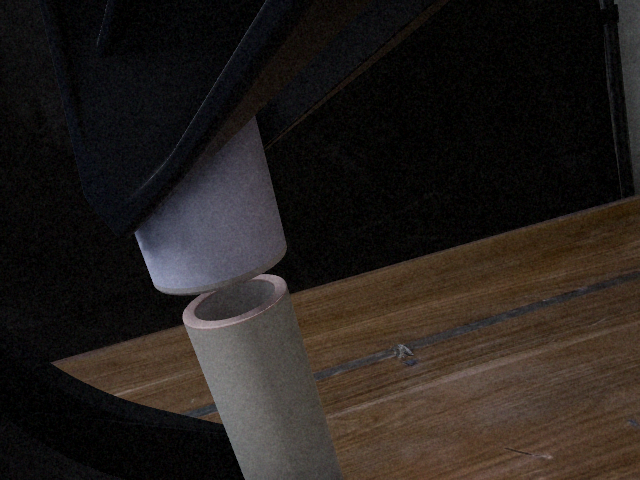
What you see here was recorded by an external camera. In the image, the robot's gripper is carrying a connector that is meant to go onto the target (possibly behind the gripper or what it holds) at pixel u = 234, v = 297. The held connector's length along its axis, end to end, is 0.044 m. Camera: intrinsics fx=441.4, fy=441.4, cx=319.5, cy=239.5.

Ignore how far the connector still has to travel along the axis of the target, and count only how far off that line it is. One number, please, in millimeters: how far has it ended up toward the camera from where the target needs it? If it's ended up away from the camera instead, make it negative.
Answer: -3.4 mm

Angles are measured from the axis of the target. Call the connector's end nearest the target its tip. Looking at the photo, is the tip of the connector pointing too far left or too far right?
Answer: It's pointing too far left.

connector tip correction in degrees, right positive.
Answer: 2

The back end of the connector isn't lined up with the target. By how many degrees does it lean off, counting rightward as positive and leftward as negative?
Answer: +2°
